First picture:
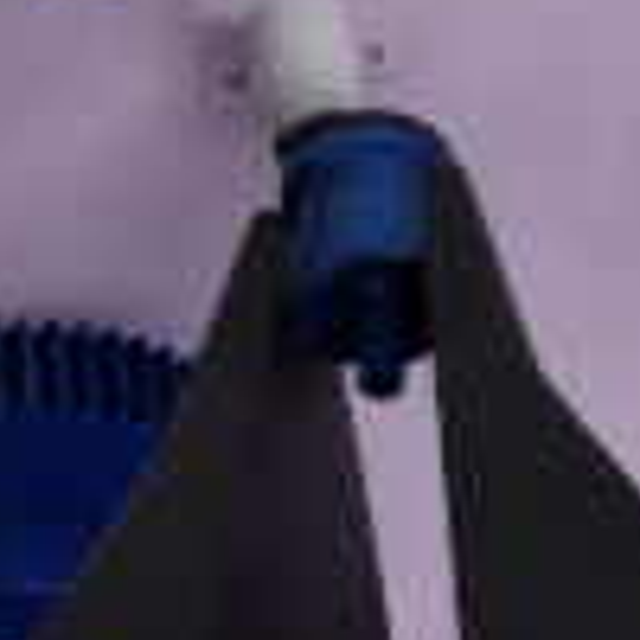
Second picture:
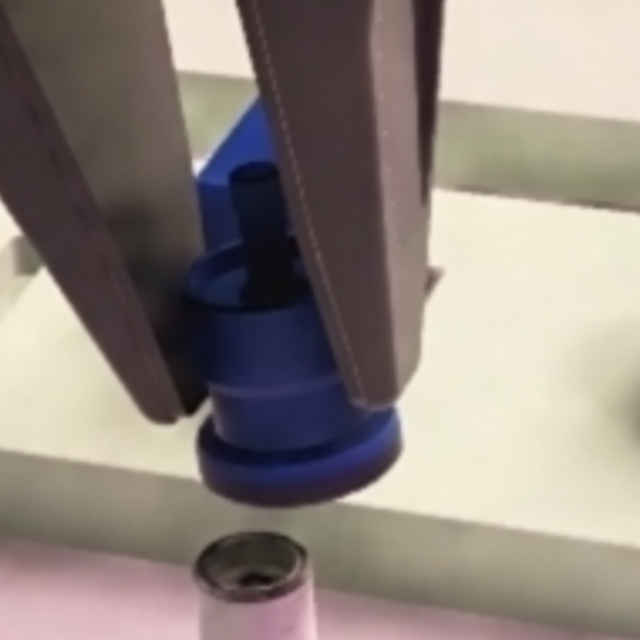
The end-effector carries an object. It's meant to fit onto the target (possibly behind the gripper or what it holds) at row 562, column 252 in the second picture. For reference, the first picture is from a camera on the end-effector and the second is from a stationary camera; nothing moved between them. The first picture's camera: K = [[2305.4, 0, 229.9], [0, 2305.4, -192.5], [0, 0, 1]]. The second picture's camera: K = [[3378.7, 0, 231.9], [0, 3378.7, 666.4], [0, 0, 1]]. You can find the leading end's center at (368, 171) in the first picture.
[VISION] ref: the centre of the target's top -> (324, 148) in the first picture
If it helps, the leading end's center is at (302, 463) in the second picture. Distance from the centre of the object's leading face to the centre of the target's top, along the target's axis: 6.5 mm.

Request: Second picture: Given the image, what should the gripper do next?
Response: Tilt the object's rear end 5 degrees to the right and 8 degrees nearer to the camera, pivoting on its leading end. Shift the object 0.40 cm to the left and 0.22 cm nearer to the camera. Then push it straight on.
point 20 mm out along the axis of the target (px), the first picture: (368, 341)
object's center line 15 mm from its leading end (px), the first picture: (376, 314)
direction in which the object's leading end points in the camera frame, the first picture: [0.01, -0.58, 0.82]
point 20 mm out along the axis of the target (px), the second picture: (233, 316)
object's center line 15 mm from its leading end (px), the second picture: (269, 265)
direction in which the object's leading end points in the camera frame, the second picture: [0.16, 0.86, 0.48]
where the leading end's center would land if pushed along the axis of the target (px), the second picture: (307, 540)
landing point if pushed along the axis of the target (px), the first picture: (353, 112)
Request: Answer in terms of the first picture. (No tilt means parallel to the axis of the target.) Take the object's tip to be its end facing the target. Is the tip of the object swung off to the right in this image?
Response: Yes.
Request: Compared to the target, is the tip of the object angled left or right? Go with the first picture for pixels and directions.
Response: Right.
